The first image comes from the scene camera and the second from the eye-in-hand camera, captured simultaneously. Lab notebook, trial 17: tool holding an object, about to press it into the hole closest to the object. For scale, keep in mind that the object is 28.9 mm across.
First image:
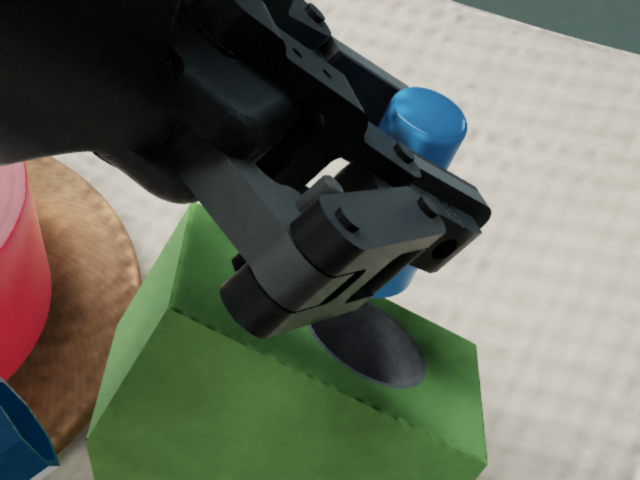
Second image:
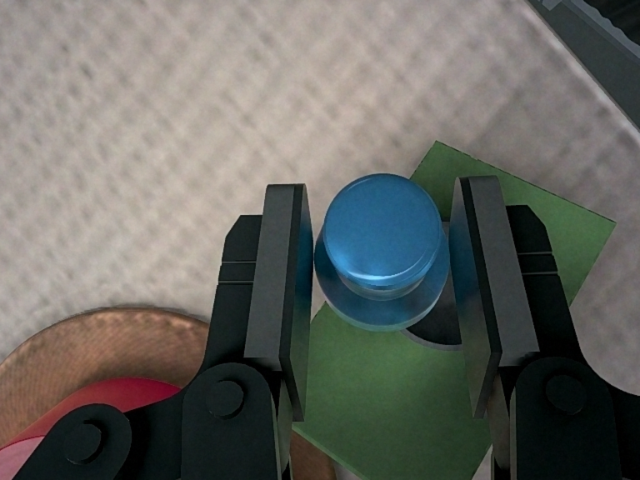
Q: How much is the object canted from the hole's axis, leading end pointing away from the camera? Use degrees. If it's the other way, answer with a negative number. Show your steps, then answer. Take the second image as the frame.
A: If it were straight, the object would be seen about 22° from end-on
It's seen about 7° from end-on
Its rear end leans 22 - 7 = 15° nearer to the camera, so its leading end points further from the camera
Final answer: 15
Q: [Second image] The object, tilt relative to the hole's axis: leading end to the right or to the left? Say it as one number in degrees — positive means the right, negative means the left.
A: -4
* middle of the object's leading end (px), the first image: (358, 254)
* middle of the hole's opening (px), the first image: (364, 337)
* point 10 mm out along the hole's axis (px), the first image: (386, 307)
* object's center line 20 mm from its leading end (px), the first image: (388, 196)
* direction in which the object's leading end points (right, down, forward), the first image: [-0.33, 0.69, 0.64]
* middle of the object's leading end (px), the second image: (380, 268)
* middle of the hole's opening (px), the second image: (448, 280)
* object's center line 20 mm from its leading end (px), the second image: (381, 255)
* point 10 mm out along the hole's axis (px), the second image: (449, 265)
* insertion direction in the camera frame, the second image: [0.18, 0.41, 0.89]
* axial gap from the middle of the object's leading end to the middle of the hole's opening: 13.1 mm
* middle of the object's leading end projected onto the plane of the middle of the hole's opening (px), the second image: (385, 288)
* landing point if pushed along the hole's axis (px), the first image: (332, 294)
